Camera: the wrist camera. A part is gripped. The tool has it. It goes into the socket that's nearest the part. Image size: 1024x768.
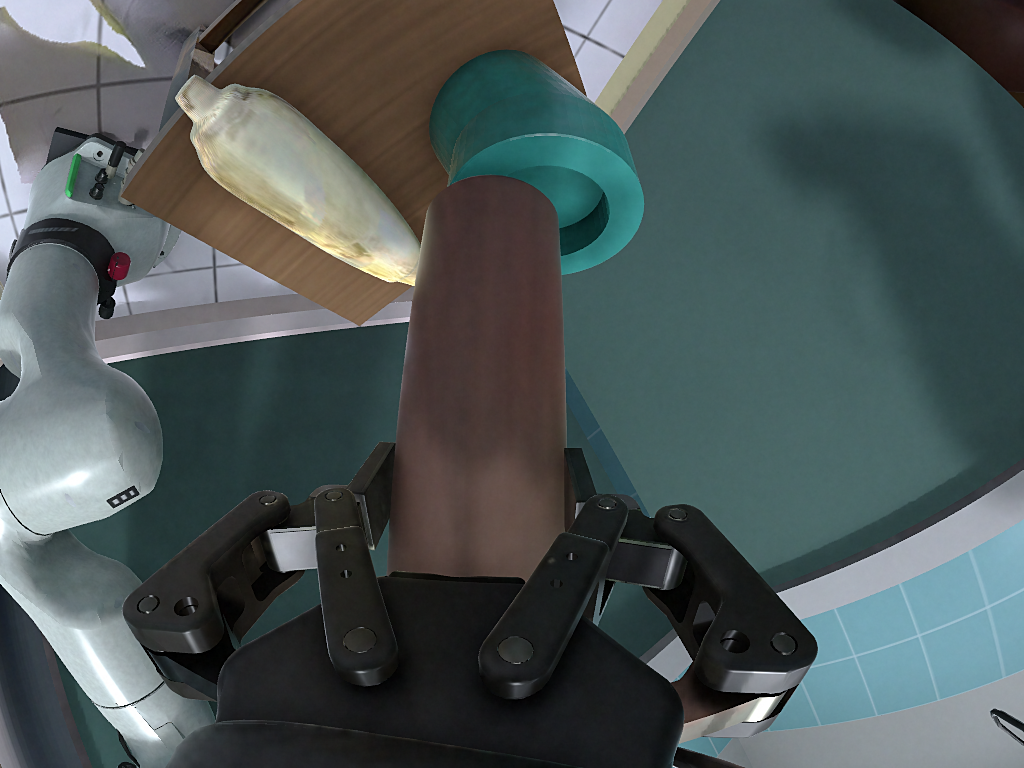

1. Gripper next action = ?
Swing the part's tail end 3° to the near side, pivoting on its leading end. Move the part 25.8 mm right and 2.6 mm to the far side. Then push it straight in.
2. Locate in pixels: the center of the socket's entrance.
(545, 216)
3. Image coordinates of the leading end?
(492, 219)
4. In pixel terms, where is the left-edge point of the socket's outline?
(479, 217)
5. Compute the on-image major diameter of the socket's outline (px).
130 px
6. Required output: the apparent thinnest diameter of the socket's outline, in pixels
92 px
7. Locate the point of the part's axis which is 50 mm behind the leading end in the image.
(487, 306)
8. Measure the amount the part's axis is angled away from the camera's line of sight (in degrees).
48°
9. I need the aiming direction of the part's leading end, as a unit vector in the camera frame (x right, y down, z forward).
[0.02, -0.93, 0.36]
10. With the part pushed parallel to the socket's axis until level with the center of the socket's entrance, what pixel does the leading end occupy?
(492, 213)
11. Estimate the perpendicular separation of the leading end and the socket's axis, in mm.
25.9 mm
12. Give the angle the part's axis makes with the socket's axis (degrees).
3°
